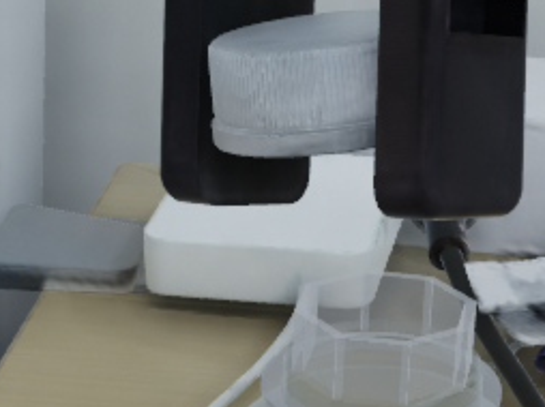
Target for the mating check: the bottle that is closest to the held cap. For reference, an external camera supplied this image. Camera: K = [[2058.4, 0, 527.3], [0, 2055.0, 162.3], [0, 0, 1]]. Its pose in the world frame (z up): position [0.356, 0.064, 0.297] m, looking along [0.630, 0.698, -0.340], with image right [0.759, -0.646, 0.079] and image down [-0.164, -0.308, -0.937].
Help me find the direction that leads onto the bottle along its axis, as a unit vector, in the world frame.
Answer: [0.00, 0.00, -1.00]
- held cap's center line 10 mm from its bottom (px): [324, 46]
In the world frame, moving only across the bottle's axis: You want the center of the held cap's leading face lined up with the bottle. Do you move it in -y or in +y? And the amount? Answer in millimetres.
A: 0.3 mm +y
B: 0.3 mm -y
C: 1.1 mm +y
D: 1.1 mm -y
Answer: D
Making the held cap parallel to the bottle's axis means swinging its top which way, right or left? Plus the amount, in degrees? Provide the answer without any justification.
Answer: right, 10 degrees
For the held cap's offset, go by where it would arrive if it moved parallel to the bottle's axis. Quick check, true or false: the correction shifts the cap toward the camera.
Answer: False
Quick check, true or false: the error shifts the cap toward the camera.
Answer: True
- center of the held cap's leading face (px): [334, 129]
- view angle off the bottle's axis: 66 degrees
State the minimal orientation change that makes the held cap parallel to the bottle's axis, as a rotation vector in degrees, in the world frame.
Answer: [12, 3, 0]
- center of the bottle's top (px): [386, 306]
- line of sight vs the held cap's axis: 79 degrees
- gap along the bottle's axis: 24.7 mm
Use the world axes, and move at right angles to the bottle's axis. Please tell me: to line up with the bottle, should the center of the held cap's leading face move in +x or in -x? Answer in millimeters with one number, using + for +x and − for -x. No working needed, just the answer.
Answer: 8.6
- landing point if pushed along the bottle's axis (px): [325, 317]
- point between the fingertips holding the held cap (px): [337, 209]
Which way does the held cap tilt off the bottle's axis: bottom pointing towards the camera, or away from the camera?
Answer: towards
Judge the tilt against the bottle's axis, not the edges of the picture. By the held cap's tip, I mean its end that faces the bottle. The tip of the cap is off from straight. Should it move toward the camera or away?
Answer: away
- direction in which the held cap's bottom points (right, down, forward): [0.10, 0.97, 0.23]
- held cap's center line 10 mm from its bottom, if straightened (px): [338, 49]
